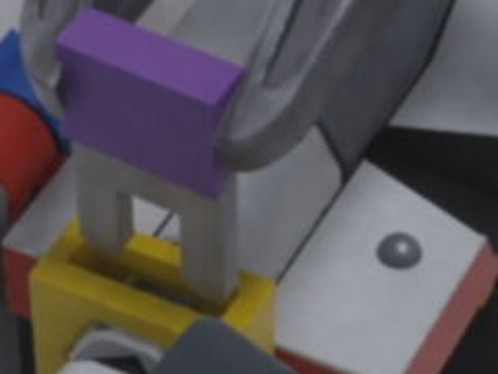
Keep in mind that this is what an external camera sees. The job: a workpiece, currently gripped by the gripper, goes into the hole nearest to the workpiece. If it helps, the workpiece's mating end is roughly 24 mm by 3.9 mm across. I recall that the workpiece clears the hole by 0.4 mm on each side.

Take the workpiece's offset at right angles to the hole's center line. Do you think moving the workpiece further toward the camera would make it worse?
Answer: Yes
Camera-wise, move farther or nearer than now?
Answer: Farther
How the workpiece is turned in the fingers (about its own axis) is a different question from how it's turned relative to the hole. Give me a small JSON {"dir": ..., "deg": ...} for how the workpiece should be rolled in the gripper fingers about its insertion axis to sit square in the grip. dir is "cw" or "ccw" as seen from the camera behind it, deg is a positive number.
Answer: {"dir": "ccw", "deg": 6}
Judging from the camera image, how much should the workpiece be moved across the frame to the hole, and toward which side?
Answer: 0.8 mm toward the left
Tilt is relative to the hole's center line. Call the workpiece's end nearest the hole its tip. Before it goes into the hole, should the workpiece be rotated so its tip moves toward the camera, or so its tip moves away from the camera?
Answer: It should be rotated so its tip moves toward the camera.
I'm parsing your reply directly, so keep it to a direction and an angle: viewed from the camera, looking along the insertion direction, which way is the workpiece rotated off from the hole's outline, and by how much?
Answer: clockwise 3°
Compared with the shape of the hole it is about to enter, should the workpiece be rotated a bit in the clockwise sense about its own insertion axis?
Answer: No
